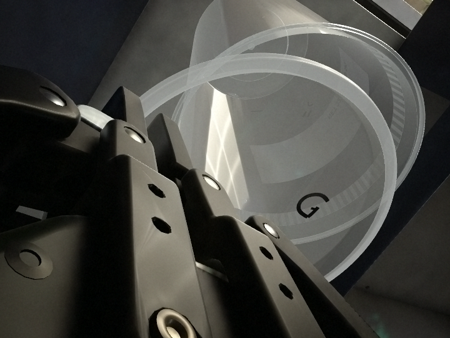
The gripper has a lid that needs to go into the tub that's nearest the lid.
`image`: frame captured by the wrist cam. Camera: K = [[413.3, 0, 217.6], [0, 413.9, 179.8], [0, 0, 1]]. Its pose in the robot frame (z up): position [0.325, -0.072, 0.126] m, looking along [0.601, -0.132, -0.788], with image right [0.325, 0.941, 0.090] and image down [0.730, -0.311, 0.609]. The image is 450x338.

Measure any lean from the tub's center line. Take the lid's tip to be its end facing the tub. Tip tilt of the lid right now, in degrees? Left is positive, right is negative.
+4.7°
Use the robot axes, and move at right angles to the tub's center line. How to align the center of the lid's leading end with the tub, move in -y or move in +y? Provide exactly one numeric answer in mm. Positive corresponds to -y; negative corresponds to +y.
-26.1
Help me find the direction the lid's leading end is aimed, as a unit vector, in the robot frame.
[0.05, -0.08, -1.00]
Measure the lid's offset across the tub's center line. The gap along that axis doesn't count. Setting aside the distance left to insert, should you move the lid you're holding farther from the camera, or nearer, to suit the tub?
Farther
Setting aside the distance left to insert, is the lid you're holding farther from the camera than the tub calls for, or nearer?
Nearer
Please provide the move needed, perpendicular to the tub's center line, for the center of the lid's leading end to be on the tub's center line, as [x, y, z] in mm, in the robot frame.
[10.9, 26.1, 0.0]
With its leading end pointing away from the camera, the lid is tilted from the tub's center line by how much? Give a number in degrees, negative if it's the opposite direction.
2.9
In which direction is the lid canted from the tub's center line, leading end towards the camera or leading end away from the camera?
Away
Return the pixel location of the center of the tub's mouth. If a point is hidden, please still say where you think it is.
[295, 155]
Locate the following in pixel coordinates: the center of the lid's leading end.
[244, 200]
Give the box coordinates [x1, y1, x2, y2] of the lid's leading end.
[105, 67, 373, 293]
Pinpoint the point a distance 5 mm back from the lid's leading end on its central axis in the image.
[246, 208]
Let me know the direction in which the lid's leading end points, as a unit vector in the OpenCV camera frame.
[-0.15, -0.54, 0.83]
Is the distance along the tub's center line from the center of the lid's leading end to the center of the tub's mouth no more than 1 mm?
No
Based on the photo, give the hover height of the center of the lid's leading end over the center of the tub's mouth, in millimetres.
31.4 mm
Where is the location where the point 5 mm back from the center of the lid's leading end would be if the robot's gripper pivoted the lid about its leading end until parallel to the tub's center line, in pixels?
[245, 208]
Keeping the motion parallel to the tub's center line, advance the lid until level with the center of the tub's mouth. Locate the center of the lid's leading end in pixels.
[234, 155]
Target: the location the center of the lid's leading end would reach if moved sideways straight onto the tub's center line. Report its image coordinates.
[314, 199]
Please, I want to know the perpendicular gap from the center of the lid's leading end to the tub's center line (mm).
28.3 mm
